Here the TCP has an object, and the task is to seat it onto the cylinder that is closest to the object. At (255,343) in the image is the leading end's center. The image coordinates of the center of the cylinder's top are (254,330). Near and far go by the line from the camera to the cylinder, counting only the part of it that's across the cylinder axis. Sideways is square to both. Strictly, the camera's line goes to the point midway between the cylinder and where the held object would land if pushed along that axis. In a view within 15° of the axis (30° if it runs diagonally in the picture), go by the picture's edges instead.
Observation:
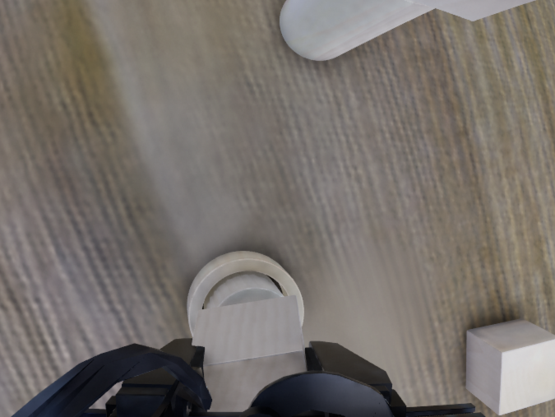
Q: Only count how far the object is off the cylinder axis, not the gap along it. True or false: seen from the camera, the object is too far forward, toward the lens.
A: True

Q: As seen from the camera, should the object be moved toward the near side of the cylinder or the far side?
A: far

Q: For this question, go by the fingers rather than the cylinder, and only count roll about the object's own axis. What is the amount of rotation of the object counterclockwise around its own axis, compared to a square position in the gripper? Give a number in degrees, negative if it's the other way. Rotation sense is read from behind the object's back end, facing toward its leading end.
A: 10

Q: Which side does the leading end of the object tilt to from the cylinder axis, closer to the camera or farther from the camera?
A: closer

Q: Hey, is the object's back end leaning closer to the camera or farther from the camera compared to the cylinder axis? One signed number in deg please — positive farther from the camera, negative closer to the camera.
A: 8

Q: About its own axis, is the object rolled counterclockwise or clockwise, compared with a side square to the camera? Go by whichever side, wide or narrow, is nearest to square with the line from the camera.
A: counterclockwise

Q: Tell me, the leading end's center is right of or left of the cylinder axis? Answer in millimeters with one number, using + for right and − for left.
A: -1.3

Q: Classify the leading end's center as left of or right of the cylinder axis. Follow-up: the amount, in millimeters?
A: 1.3 mm left

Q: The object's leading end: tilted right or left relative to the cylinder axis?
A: right

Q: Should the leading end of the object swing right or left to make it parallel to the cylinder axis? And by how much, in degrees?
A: 13° left
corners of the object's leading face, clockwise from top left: (197,309), (296,294), (309,374), (219,388)
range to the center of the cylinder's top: 18.0 cm
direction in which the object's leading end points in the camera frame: [-0.10, -0.42, 0.90]
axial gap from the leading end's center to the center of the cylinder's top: 12.9 mm
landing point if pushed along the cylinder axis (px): (249,330)
